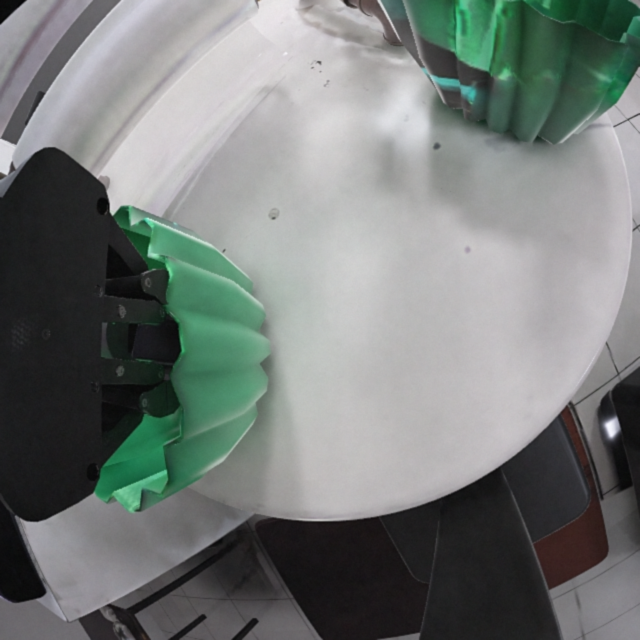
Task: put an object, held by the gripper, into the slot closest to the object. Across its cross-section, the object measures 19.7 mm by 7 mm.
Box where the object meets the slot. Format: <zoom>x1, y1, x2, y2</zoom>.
<zoom>100, 290, 220, 410</zoom>
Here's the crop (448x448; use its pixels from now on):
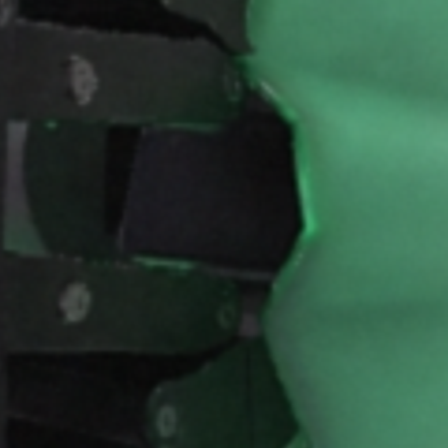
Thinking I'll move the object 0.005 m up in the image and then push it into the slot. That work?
Not yet. Swing the object's tail end 8.1 degrees closer to the camera, pivoting on its leading end. Roll it 13.2 degrees counterclockwise, as seen from its tail end. Then make that move, and slide it straight in.
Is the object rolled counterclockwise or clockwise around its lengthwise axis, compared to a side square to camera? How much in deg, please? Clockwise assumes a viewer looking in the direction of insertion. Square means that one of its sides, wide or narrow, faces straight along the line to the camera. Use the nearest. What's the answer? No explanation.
11.8 degrees clockwise
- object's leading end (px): (140, 194)
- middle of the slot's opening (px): (129, 163)
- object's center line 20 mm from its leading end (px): (236, 200)
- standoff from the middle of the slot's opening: 0.003 m
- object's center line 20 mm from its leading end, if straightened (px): (222, 200)
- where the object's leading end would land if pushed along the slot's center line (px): (131, 193)
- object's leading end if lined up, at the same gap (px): (139, 163)
